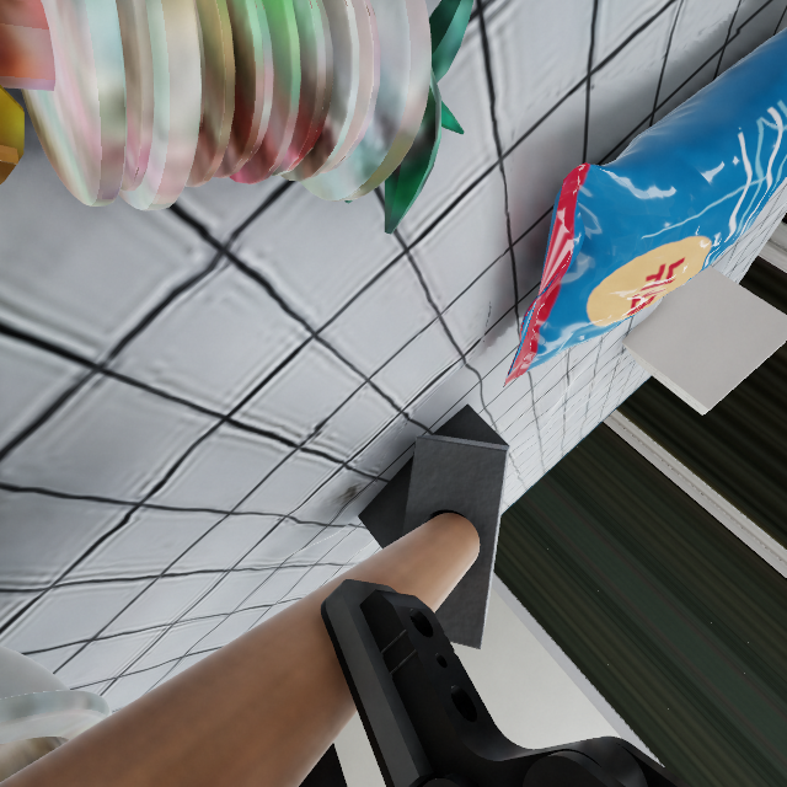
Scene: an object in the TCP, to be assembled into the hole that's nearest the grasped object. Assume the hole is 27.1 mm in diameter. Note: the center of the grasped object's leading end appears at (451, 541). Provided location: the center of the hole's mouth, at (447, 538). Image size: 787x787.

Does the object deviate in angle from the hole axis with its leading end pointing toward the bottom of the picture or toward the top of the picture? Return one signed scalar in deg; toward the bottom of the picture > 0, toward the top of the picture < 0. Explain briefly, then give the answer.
Leading end at (451, 541)
50 mm back along its center line: (419, 570)
If it were straight, that would be at (432, 572)
The difference has a component of 0.5 px toward the top of the picture
At about 2.82 px/mm, that's 0.5 / 2.82 = 0.2 mm
Its tail end leans asin(0.2 / 50) = 0° that way
So: 0
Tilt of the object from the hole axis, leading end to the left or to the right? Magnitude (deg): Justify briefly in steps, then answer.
Leading end at (451, 541)
50 mm back along its center line: (419, 570)
If it were straight, that would be at (432, 572)
The difference has a component of 13.7 px to the left
At about 2.72 px/mm, that's 13.7 / 2.72 = 5.0 mm
Its tail end leans asin(5.0 / 50) = 6° that way, so its leading end points to the right
So: 6° right
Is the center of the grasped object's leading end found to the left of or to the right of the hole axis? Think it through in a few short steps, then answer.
Leading end at (451, 541), hole at (447, 538)
Gap along the axis ≈ 4.9 mm
Pushed straight in, it lands at (452, 539)
Its miss has a component of 5.8 px to the right
Scale that way ≈ 2.13 px/mm
Offset = 5.8 / 2.13 = 2.7 mm
So: right
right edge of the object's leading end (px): (480, 544)
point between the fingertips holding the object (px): (322, 667)
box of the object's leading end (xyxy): [423, 512, 480, 571]
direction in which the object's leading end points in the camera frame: [0.34, 0.07, 0.94]
